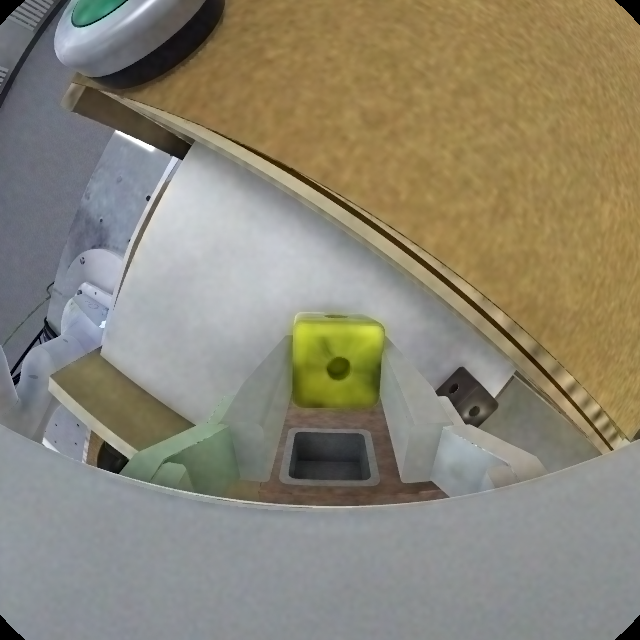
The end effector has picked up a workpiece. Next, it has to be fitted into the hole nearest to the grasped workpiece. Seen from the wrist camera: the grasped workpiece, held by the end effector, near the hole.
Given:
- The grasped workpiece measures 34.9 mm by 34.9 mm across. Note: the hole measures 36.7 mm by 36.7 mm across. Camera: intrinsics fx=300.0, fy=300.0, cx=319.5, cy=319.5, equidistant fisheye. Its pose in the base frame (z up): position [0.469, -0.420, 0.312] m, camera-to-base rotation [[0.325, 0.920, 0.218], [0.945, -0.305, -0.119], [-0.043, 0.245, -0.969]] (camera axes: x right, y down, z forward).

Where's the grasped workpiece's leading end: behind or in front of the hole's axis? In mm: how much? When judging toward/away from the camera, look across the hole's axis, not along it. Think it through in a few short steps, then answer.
Leading end at (332, 394), hole at (329, 454)
Gap along the axis ≈ 31.9 mm
Pushed straight in, it lands at (329, 450)
Its miss has a component of 3.8 px away from the viewer
Scale that way ≈ 1.26 px/mm
Offset = 3.8 / 1.26 = 3.0 mm
Answer: 3.0 mm behind

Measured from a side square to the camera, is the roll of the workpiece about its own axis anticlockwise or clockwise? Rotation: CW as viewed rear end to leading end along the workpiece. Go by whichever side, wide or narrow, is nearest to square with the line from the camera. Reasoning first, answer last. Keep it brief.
Across its leading end, its midline runs from (294, 394) to (369, 394)
Square to the camera, that would run from (294, 392) to (370, 396)
So it's rolled about 7° anticlockwise
Answer: anticlockwise

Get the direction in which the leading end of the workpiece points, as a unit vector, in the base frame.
[0.93, -0.35, 0.11]

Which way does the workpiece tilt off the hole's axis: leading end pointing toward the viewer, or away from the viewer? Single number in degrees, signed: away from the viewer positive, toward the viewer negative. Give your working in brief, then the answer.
If it were straight, the workpiece would be seen about 62° from end-on
It's seen about 68° from end-on
Its rear end leans 68 - 62 = 6° away from the viewer, so its leading end points toward the viewer
Answer: -6

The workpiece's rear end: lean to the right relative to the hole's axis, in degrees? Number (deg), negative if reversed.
0

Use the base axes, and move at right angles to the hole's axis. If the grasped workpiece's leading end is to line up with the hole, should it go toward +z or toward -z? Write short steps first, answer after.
Move to the right ≈ 0.3 mm, along [0.35, 0.94, 0.02]
Move away from the viewer ≈ -3.0 mm, along [0.01, 0.02, -1.00]
z: 0.3 × 0.02 + -3.0 × -1.0 = 3.0 mm
Answer: +z

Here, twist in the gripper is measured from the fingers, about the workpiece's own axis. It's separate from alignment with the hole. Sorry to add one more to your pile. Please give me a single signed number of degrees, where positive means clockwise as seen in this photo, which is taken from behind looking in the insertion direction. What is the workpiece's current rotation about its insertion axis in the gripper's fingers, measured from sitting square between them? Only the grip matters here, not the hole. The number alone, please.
-6

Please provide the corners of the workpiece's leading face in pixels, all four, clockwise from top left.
(294, 381), (362, 382), (378, 410), (293, 410)

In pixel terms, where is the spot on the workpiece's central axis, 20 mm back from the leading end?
(334, 351)

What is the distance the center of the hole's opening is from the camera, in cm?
15.0 cm

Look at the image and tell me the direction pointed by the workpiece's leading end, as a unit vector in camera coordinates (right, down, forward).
[-0.04, 0.99, 0.14]

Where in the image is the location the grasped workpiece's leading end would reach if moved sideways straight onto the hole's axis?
(332, 398)
